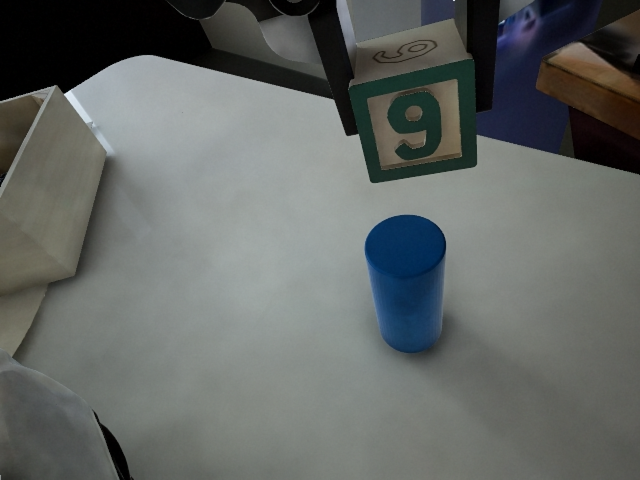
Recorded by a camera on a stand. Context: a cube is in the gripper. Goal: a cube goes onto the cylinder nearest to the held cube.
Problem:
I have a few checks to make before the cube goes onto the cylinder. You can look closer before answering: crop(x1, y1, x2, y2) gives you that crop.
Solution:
crop(250, 70, 580, 400)
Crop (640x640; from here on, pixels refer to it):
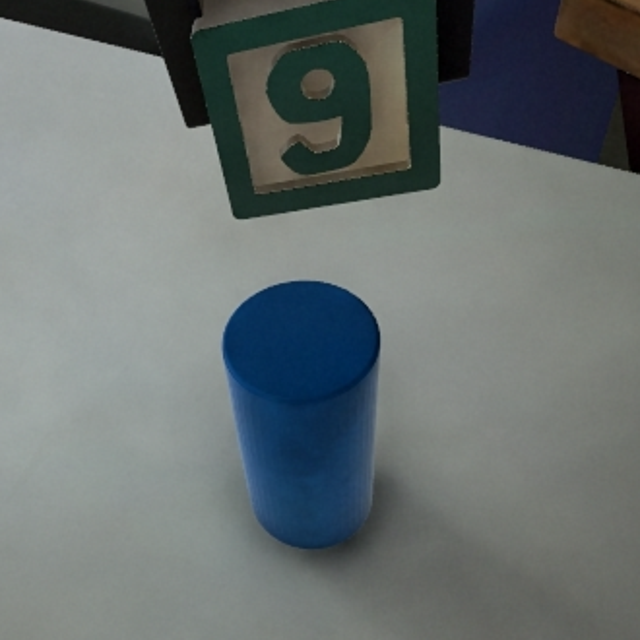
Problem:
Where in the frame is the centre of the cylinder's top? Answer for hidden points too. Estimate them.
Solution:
(298, 335)
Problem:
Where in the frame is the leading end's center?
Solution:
(327, 150)
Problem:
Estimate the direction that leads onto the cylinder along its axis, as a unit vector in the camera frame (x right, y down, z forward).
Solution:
[0.20, 0.63, 0.75]
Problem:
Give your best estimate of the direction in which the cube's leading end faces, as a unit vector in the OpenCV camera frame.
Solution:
[0.27, 0.71, 0.66]
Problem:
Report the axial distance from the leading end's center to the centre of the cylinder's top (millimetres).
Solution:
32.4
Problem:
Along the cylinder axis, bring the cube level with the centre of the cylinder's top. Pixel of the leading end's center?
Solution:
(329, 286)
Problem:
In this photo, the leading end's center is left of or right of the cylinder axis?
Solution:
Right
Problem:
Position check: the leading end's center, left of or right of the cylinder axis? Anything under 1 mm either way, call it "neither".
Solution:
Right
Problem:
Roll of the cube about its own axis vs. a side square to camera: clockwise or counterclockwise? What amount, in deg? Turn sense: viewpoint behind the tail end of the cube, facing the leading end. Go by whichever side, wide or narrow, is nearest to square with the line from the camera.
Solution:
0°
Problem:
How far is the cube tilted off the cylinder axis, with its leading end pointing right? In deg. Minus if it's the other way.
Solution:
5
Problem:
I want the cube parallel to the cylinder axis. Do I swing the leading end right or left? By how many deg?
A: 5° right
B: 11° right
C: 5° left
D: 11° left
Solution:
C
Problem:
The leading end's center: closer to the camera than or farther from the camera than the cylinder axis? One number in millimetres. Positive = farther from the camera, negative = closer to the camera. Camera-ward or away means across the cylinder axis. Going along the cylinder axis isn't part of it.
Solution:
11.8
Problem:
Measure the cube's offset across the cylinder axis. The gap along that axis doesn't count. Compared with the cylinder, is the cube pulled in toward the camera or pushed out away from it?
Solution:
Pushed out
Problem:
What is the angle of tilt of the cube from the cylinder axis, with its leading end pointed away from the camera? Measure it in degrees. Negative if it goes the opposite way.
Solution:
-6
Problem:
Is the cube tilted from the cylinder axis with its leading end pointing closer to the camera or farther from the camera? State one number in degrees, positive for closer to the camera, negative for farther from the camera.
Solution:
6
